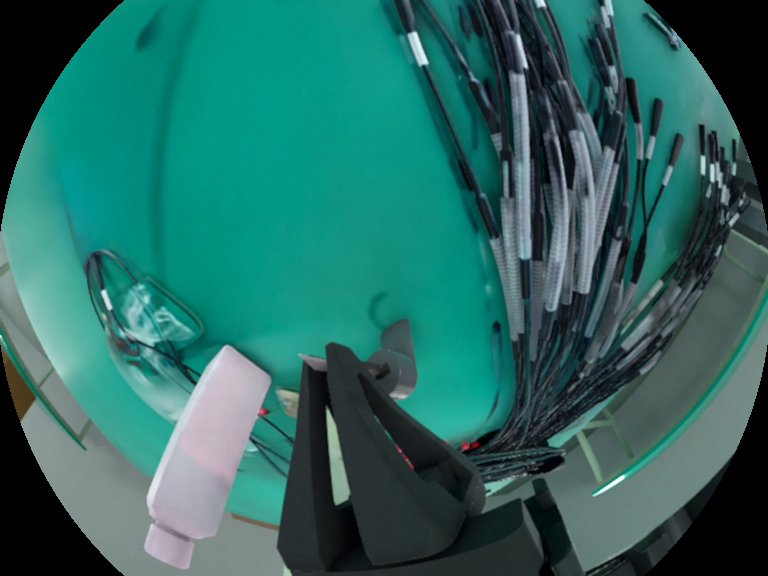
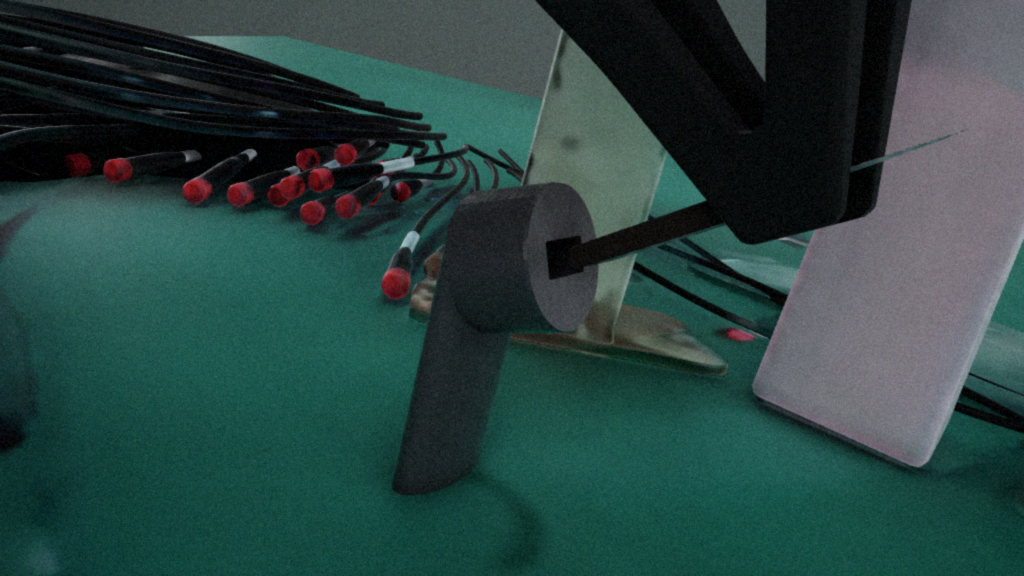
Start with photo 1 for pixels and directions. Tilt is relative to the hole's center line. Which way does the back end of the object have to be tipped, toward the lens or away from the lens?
Away from the lens
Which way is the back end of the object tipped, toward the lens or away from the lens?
Toward the lens
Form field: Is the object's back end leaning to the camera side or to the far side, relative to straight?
The back end leans 16° to the camera side.
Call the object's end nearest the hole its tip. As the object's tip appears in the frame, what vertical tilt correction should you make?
Tip tilted down
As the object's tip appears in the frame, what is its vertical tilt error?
Tip tilted up
